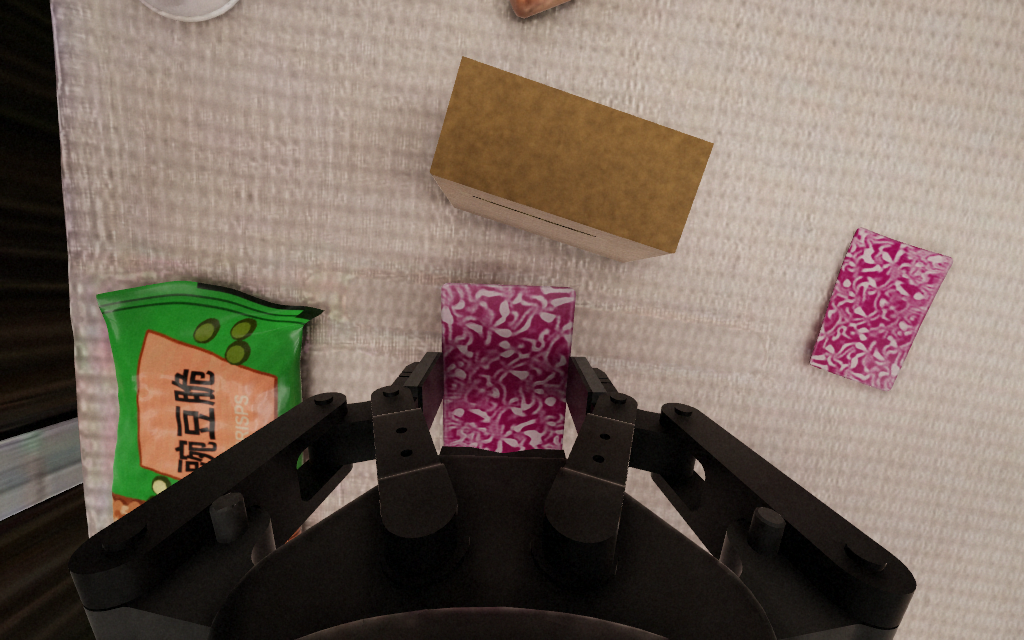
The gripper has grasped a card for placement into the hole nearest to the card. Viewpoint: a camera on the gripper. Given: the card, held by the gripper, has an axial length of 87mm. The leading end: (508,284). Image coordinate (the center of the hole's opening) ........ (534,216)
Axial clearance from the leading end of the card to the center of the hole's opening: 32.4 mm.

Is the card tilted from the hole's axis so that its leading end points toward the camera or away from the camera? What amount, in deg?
10 degrees toward

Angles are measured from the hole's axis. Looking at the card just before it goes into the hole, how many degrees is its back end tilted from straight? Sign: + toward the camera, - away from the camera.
-10°

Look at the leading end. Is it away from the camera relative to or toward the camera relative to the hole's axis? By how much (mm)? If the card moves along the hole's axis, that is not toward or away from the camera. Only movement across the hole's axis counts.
12.7 mm toward

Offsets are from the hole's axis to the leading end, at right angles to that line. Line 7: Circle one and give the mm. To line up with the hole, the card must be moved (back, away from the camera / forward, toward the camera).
Back, away from the camera, 12.7 mm

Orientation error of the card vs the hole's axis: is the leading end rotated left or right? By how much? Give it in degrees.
15 degrees left

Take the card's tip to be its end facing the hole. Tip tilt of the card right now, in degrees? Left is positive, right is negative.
+15°
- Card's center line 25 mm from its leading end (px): (506,341)
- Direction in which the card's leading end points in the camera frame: [0.04, -0.96, -0.26]
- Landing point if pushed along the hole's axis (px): (532,209)
